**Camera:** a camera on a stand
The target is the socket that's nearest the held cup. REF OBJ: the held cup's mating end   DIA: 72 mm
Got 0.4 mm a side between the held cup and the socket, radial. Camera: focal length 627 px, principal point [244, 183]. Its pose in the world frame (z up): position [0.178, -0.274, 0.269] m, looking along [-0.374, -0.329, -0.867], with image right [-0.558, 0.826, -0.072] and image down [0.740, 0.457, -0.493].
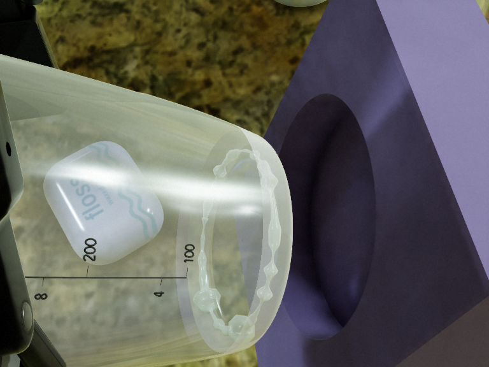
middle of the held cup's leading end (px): [247, 241]
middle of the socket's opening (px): [313, 215]
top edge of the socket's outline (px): [315, 95]
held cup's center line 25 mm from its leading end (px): [171, 235]
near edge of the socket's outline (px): [376, 214]
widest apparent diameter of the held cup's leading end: 207 px
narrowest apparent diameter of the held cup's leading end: 86 px
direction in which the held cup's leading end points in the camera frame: [0.91, 0.11, 0.40]
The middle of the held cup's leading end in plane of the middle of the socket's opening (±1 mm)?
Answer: no
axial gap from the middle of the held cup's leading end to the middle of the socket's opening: 16.1 mm
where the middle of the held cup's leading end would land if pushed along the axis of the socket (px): [294, 242]
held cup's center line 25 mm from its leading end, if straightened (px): [169, 240]
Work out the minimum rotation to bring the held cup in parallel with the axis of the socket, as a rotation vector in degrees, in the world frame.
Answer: [5, 4, 0]
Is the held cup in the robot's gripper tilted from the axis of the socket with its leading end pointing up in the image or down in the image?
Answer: down
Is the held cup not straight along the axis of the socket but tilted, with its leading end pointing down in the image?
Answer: yes
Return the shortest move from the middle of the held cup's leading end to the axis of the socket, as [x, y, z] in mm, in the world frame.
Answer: [-4.7, 3.9, 15.3]
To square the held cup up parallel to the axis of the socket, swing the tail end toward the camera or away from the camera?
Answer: away
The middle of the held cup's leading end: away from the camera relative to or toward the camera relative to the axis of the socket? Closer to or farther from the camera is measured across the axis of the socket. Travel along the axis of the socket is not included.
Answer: away
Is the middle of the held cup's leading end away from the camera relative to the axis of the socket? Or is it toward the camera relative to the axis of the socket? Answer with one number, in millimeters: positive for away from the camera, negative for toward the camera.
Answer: 14.1
